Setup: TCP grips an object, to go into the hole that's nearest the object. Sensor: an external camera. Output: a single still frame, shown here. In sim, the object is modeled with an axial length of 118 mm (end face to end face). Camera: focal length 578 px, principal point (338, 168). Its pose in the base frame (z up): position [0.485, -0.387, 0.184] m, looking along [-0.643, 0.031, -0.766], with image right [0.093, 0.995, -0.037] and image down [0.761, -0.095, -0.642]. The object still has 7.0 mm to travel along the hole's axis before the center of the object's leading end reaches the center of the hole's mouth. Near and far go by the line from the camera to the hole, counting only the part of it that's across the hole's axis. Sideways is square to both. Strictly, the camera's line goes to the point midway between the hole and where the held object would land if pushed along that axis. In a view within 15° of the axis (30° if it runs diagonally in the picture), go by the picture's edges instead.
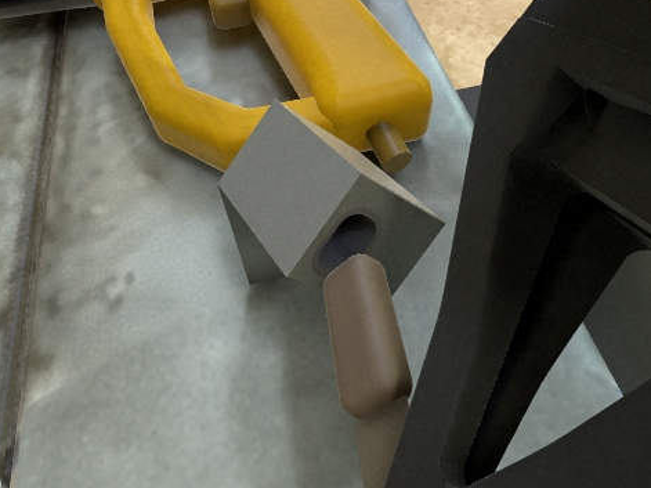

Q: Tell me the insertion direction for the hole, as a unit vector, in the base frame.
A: [-0.86, -0.43, -0.26]
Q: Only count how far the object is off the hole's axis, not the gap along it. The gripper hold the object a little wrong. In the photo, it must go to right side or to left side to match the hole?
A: Right side
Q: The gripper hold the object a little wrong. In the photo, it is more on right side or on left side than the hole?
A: Left side
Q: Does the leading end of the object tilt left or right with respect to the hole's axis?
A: right
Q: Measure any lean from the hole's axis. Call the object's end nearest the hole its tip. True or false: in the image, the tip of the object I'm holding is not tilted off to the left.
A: True
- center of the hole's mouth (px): (347, 244)
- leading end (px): (351, 267)
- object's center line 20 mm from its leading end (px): (366, 347)
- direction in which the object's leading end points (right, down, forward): [-0.14, -0.65, 0.75]
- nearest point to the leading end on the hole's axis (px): (363, 261)
